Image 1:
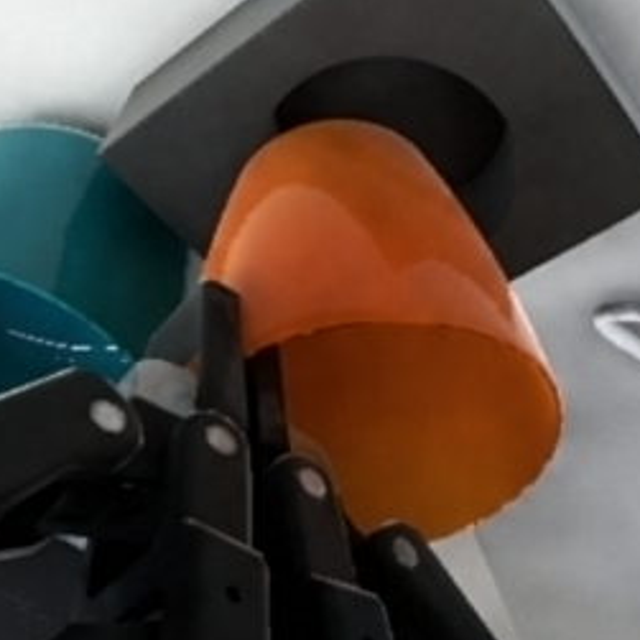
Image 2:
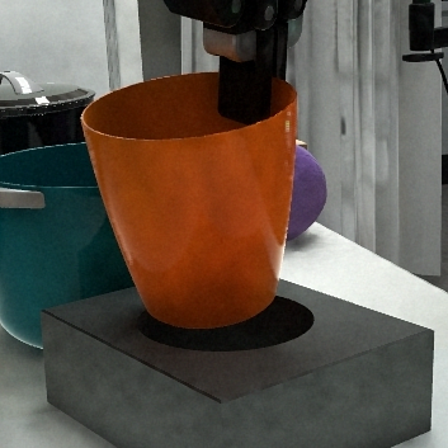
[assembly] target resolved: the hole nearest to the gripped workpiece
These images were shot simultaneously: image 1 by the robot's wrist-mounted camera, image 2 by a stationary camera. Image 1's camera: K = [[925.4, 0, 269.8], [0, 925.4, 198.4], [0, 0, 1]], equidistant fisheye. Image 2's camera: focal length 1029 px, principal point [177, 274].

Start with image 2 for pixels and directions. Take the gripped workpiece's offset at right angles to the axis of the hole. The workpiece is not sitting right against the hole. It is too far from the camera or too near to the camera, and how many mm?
Too far from the camera, by 13 mm.

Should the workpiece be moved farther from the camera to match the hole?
No

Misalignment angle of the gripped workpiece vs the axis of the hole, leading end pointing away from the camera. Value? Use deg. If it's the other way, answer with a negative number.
10

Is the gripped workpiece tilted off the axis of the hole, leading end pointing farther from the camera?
Yes

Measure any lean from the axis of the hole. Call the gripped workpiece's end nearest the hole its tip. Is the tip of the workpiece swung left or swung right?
It's swung right.
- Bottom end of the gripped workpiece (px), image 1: [334, 202]
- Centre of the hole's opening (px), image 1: [387, 175]
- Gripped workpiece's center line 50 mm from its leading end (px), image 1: [354, 349]
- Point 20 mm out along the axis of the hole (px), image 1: [383, 222]
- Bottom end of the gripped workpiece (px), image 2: [210, 297]
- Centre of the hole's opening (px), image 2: [225, 318]
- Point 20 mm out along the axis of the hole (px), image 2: [223, 268]
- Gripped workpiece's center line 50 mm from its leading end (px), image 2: [196, 178]
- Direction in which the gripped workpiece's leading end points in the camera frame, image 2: [0.12, 0.89, 0.45]
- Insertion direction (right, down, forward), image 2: [0.04, 0.95, 0.30]
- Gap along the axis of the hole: 4 mm
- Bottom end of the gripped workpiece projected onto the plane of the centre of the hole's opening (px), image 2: [210, 308]
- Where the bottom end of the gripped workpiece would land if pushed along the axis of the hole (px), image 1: [336, 192]

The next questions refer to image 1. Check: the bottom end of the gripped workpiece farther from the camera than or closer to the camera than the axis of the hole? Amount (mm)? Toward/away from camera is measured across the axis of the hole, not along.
Farther, 7 mm

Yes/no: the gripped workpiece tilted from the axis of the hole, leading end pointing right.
No

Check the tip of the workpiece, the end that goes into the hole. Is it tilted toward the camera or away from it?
Toward the camera

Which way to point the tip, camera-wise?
Away from the camera.
